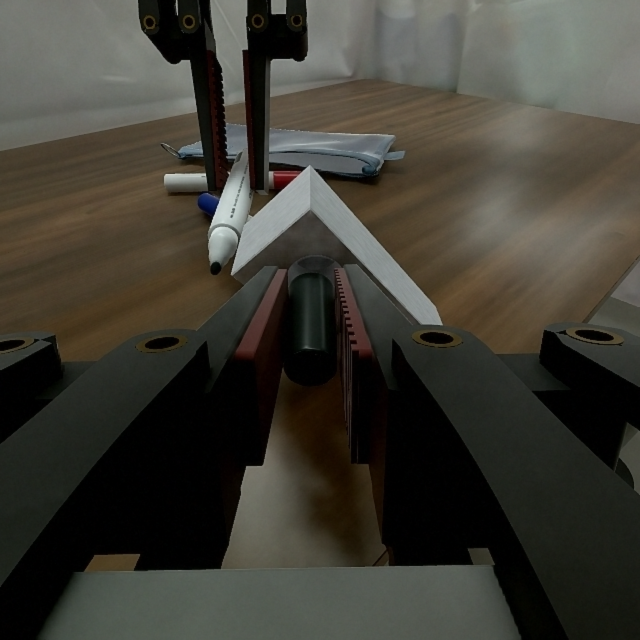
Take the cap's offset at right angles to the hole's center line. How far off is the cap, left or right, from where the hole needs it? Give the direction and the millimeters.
2 mm left
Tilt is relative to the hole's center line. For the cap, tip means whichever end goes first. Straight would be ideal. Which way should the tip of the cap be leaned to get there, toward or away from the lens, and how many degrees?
Toward the lens, 2°
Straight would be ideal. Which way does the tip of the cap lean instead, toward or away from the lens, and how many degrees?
Away from the lens, 2°
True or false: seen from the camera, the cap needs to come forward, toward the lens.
True
